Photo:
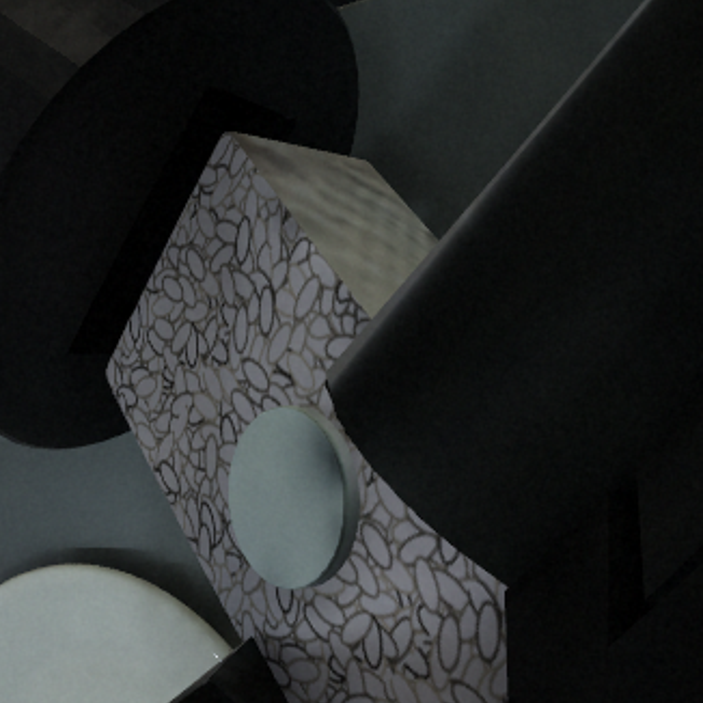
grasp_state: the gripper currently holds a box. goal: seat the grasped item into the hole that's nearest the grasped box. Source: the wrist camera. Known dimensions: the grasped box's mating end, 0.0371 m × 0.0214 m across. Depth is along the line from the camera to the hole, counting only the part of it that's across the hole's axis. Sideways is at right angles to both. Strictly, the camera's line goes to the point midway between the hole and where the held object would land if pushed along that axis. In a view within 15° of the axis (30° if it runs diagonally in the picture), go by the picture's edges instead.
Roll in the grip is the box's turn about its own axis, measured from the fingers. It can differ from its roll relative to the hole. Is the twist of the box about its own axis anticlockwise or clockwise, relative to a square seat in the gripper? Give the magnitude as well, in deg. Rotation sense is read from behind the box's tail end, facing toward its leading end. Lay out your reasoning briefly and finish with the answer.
Across its leading end, its midline runs from (172, 375) to (298, 141)
Square in the fingers, that would run from (145, 371) to (324, 151)
So it's rolled about 14° anticlockwise
Final answer: 14° anticlockwise

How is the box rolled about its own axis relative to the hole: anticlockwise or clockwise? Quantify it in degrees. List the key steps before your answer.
Across its leading end, its midline runs from (172, 375) to (298, 141)
Matched to the hole, that would run from (148, 372) to (321, 149)
So it's rolled about 12° anticlockwise
Final answer: 12° anticlockwise

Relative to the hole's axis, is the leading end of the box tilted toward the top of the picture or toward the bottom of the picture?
up

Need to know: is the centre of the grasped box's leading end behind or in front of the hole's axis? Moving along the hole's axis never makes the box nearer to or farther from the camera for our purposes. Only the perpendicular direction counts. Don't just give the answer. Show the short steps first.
Leading end at (230, 266), hole at (185, 232)
Gap along the axis ≈ 9.9 mm
Pushed straight in, it lands at (175, 225)
Its miss has a component of 11.8 px toward the viewer
Scale that way ≈ 4.12 px/mm
Offset = 11.8 / 4.12 = 2.9 mm
Final answer: in front

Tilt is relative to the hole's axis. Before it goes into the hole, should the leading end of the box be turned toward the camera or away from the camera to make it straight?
toward

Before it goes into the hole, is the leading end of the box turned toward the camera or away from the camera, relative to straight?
away
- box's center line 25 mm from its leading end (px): (325, 408)
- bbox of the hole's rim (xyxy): [66, 84, 297, 354]
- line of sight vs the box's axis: 48°
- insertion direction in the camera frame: [-0.76, -0.51, 0.40]
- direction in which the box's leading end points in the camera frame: [-0.49, -0.60, 0.63]
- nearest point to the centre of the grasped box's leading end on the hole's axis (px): (239, 272)
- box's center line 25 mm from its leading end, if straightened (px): (387, 379)
